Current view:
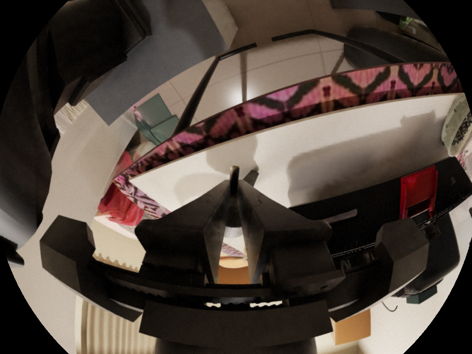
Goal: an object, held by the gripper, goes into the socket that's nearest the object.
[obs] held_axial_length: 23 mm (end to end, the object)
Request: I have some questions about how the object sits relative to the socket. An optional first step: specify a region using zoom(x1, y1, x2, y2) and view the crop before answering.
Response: zoom(190, 140, 290, 240)
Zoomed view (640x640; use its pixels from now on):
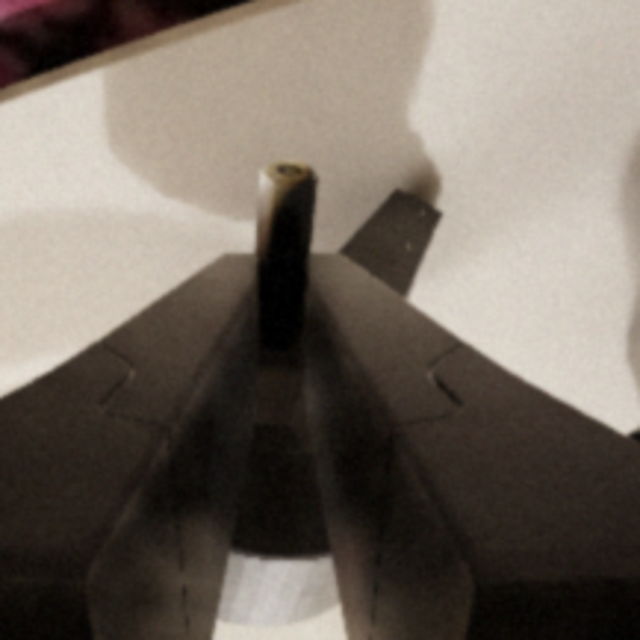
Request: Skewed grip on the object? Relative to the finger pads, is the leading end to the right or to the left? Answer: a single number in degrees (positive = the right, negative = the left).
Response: -3.7
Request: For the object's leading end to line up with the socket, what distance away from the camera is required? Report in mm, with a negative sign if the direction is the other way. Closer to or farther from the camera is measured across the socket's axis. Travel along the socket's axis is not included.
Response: -6
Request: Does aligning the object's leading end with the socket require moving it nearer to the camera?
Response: yes
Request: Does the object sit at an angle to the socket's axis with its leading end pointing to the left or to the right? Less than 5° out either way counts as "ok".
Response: right
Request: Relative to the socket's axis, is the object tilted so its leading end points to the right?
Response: yes
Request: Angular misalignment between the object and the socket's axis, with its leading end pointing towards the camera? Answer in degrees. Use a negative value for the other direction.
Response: 20.0
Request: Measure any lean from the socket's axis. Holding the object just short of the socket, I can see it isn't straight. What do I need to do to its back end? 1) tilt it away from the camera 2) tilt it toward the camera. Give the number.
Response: 2
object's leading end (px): [275, 339]
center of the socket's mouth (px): [280, 408]
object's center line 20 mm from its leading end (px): [287, 195]
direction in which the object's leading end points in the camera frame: [-0.08, 0.85, 0.51]
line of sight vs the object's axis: 53.5°
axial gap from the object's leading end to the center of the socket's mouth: 6 mm
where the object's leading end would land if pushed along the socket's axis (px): [269, 364]
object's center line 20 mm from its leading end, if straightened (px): [298, 239]
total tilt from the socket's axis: 21.2°
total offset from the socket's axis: 6 mm
